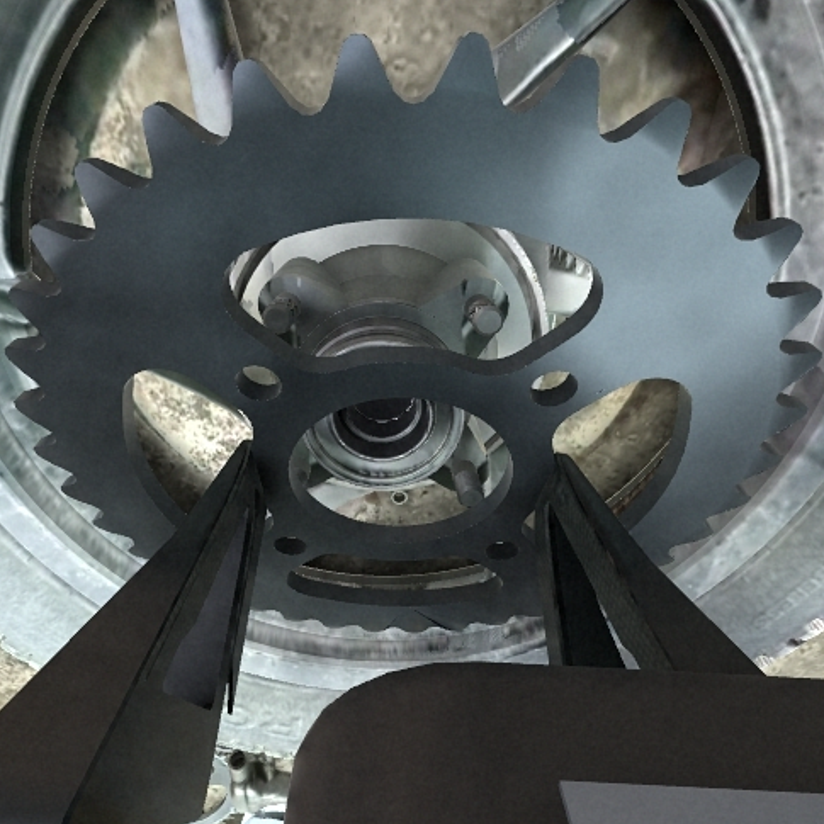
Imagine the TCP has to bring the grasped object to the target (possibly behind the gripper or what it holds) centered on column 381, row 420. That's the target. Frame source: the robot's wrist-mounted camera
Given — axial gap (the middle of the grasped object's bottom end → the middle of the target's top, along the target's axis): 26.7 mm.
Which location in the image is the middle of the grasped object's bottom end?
(399, 463)
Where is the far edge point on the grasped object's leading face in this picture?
(400, 621)
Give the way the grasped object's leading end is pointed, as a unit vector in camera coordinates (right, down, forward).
[0.02, -0.62, 0.78]
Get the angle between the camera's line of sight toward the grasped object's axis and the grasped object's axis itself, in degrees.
49.4 deg
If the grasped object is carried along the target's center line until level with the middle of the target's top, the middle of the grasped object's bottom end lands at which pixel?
(396, 419)
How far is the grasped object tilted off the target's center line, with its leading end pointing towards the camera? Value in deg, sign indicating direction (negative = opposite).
16.5
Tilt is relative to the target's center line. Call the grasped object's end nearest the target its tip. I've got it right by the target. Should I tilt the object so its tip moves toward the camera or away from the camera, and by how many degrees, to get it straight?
Tip away from the camera, 16.5°
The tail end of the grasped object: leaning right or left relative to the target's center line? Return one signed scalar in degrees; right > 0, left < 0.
-0.8
